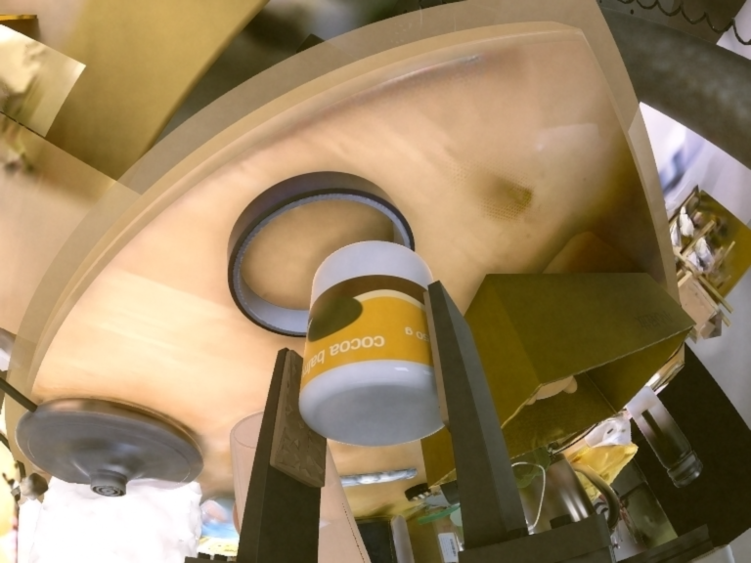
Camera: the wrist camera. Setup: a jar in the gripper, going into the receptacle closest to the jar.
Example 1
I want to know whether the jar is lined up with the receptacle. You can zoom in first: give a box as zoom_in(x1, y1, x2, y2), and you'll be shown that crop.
zoom_in(180, 110, 530, 460)
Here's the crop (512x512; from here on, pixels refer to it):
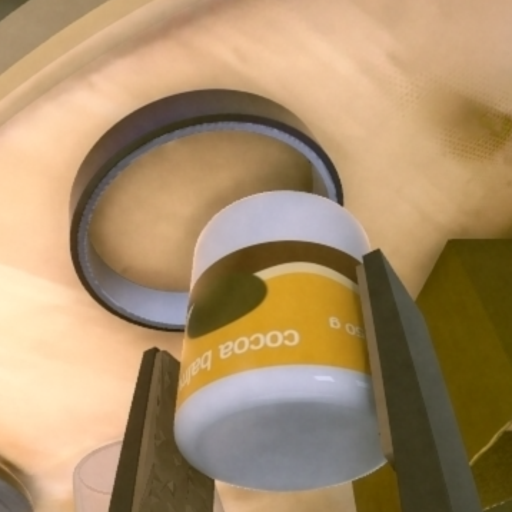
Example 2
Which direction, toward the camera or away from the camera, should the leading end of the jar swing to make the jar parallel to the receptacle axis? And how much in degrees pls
Toward, 4 degrees
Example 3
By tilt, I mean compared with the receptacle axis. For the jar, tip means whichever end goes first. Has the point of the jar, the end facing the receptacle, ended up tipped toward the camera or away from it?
Away from it
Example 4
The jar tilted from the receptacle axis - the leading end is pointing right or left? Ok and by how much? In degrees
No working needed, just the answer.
Right, 15 degrees
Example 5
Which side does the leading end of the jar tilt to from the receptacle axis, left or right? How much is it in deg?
Right, 15 degrees
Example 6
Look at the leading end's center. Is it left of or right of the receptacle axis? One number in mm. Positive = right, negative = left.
16
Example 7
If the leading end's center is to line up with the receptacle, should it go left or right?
Left
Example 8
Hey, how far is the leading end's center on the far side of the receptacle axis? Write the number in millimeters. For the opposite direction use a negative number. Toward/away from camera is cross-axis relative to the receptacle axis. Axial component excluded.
10
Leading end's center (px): [282, 259]
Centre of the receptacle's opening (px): [212, 240]
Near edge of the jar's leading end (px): [261, 190]
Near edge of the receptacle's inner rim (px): [169, 141]
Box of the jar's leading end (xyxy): [195, 188, 369, 316]
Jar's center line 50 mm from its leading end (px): [290, 412]
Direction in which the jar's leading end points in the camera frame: [-0.04, -0.68, 0.73]
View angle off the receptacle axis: 43 degrees
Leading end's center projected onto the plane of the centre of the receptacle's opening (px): [274, 241]
